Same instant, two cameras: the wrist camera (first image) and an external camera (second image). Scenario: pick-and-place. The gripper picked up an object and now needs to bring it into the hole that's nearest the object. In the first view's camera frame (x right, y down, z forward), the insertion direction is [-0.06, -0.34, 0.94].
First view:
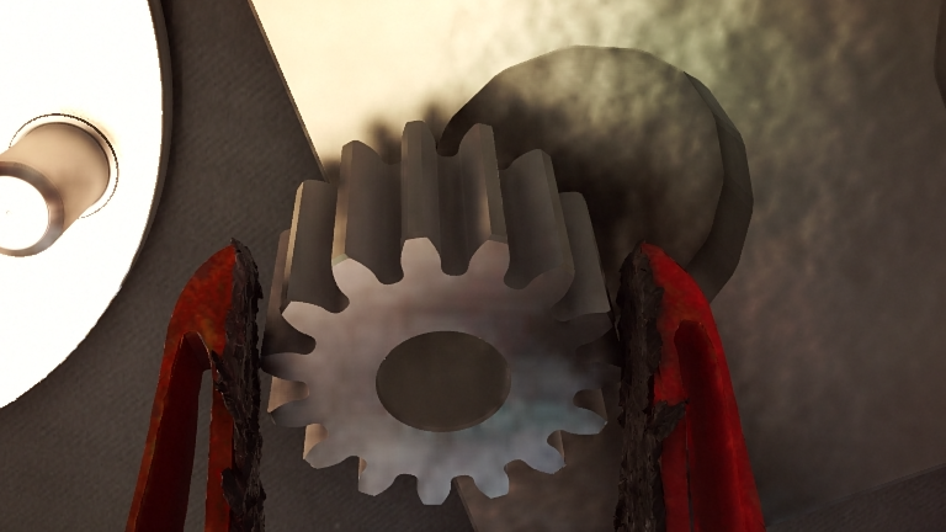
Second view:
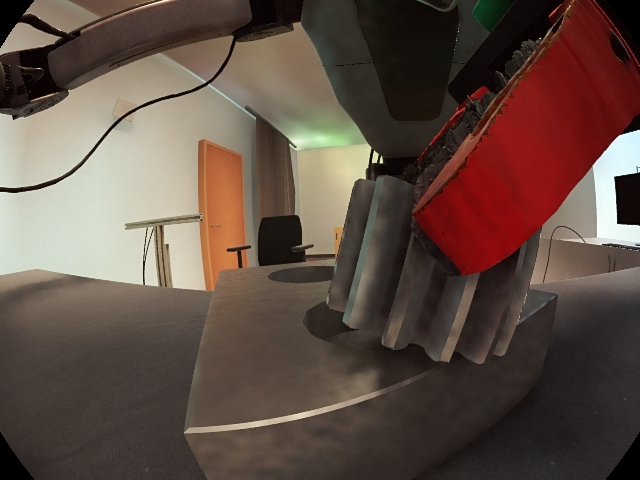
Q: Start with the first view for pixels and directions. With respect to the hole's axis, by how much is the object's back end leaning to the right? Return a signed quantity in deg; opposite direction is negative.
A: -5
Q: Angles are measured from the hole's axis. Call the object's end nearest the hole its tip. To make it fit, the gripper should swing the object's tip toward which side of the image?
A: Left
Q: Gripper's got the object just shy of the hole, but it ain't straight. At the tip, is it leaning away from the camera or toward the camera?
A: Toward
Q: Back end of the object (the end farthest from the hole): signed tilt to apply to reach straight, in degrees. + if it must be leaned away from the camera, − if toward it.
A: -15°
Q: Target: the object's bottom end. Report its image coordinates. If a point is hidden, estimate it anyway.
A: (438, 256)
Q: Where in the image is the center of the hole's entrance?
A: (588, 213)
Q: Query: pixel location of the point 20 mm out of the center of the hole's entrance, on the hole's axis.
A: (613, 261)
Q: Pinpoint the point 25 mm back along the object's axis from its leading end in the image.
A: (443, 381)
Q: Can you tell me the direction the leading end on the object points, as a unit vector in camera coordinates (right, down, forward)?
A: [-0.05, -0.59, 0.81]
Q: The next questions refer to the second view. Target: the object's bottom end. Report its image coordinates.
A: (418, 318)
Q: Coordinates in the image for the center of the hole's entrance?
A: (380, 313)
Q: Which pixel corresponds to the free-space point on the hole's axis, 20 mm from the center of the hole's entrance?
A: (379, 247)
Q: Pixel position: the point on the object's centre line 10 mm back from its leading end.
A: (431, 275)
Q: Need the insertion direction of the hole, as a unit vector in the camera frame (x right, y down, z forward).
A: [0.06, 1.00, 0.07]
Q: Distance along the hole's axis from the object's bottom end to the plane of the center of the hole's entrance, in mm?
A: 6 mm
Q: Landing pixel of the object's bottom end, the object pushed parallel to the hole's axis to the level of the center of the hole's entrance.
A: (416, 342)
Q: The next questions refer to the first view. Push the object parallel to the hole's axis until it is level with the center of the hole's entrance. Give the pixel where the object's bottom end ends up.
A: (437, 242)
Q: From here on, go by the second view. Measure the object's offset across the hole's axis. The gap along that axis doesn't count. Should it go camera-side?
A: No.
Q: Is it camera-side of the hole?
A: Yes.
